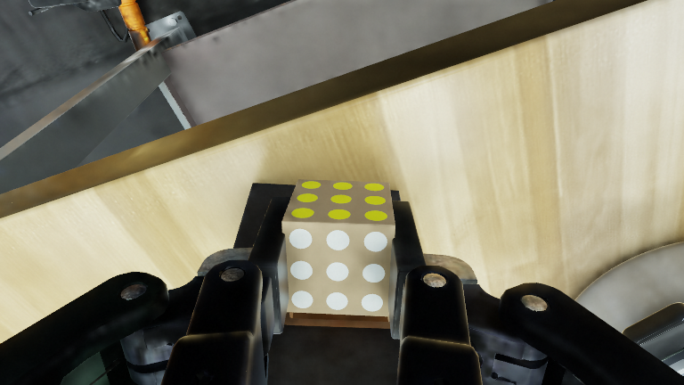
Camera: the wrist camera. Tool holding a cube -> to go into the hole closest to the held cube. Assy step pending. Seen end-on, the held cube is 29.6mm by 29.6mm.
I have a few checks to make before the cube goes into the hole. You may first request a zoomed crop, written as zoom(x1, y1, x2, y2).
zoom(150, 95, 440, 385)
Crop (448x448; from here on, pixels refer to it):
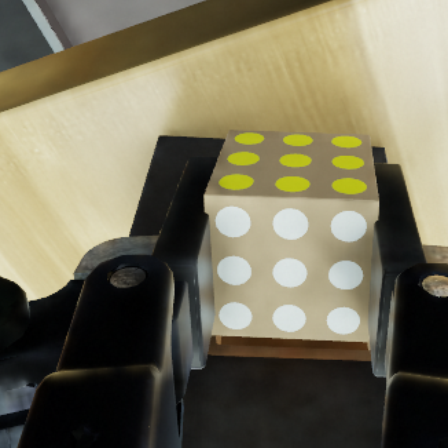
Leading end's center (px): (293, 292)
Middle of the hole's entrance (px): (300, 284)
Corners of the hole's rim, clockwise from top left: (228, 229), (369, 235), (388, 350), (215, 344)
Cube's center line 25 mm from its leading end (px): (295, 182)
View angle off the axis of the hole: 45°
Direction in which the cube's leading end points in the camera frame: [-0.02, 0.92, 0.40]
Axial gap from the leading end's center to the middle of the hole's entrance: 6.2 mm
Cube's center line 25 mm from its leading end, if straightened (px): (302, 195)
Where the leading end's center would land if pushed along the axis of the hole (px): (291, 313)
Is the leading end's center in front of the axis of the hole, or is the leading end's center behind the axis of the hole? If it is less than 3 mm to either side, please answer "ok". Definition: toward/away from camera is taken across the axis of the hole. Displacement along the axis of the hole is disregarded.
In front
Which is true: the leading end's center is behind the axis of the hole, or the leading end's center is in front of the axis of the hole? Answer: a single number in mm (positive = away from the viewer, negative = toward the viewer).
-8.5
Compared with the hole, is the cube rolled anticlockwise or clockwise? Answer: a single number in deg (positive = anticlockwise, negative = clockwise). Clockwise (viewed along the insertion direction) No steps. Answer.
-4
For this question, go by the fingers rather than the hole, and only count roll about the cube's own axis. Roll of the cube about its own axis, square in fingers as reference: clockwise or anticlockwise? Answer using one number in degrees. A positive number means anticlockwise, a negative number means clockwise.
-1
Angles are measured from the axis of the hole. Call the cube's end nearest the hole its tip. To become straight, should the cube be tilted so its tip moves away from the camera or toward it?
It should be tilted so its tip moves away from the camera.
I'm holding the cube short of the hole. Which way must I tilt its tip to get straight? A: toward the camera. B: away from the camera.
B
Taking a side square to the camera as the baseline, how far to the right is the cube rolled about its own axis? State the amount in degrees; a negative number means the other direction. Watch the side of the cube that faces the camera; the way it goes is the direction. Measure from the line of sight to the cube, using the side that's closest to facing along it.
-2
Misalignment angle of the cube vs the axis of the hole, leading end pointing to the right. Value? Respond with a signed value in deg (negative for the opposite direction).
+4
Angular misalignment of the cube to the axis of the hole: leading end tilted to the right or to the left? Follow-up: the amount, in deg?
Right, 4°
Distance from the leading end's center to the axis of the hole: 8.7 mm
